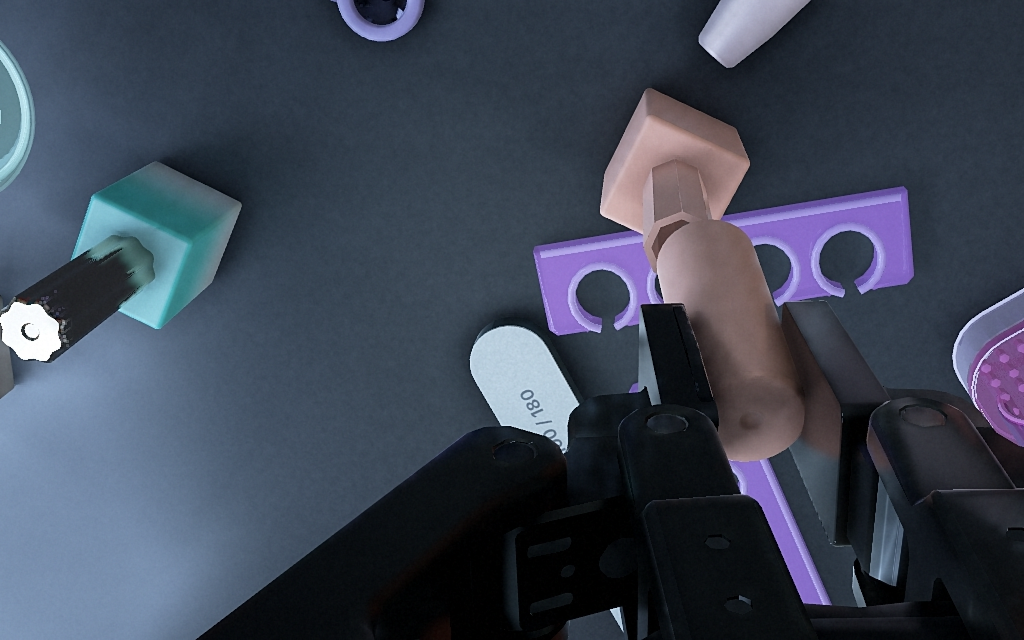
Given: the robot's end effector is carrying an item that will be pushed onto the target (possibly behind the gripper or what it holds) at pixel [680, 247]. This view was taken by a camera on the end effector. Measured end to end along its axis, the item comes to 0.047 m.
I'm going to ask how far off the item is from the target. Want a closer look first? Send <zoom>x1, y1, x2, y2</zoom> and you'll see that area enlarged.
<zoom>560, 160, 870, 470</zoom>
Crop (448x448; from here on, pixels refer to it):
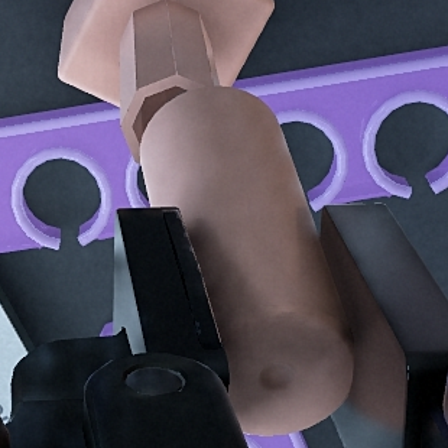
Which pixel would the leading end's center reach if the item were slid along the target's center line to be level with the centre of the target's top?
[209, 140]
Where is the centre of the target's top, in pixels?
[174, 126]
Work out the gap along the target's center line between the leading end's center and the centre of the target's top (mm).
4 mm
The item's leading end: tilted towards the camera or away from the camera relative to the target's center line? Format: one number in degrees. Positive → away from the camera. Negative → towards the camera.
-11.8
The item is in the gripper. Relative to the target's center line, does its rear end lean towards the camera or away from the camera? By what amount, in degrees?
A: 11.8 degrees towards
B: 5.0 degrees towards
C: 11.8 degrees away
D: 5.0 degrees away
C
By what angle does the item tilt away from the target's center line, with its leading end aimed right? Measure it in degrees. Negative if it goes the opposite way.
-3.3
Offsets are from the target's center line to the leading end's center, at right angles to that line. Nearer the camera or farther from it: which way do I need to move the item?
Nearer the camera.
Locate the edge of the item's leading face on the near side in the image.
[203, 87]
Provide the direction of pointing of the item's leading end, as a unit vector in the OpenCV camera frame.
[0.01, -0.53, 0.85]
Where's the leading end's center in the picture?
[211, 149]
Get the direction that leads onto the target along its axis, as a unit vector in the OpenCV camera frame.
[0.11, -0.36, 0.93]
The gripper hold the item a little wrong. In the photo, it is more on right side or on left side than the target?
Right side
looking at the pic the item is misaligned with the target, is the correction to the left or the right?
to the left
